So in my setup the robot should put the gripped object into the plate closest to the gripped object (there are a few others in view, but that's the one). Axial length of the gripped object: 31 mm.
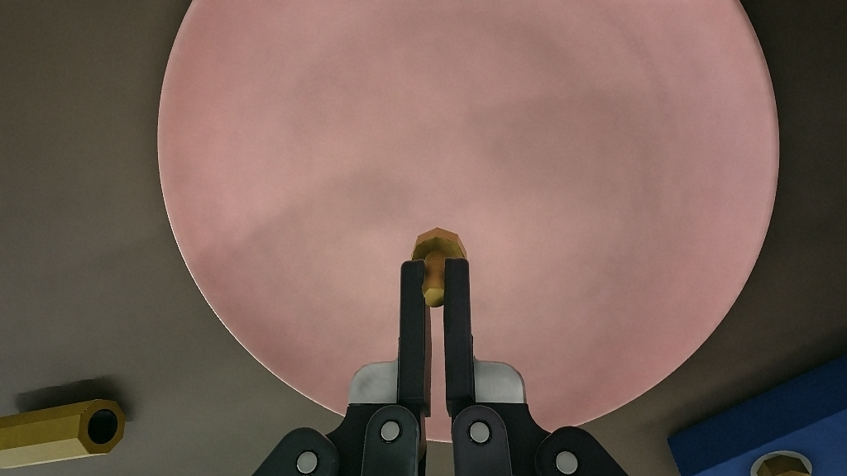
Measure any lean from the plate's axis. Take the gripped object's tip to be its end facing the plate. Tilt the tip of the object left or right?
Right
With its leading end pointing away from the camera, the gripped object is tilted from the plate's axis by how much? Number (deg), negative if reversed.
+4
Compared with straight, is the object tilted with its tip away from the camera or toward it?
It's tilted with its tip away from the camera.
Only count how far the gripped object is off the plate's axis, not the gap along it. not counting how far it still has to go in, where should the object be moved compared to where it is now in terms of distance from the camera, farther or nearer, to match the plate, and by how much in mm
nearer, 8.0 mm
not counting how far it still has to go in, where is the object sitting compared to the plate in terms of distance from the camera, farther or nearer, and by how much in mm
farther, 8.0 mm
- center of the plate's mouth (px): (444, 215)
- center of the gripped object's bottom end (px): (439, 251)
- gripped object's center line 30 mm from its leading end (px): (434, 295)
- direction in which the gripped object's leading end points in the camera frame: [0.07, -0.35, 0.93]
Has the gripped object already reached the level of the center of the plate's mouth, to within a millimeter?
no
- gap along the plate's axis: 10.8 mm
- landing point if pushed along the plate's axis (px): (442, 237)
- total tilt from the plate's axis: 5°
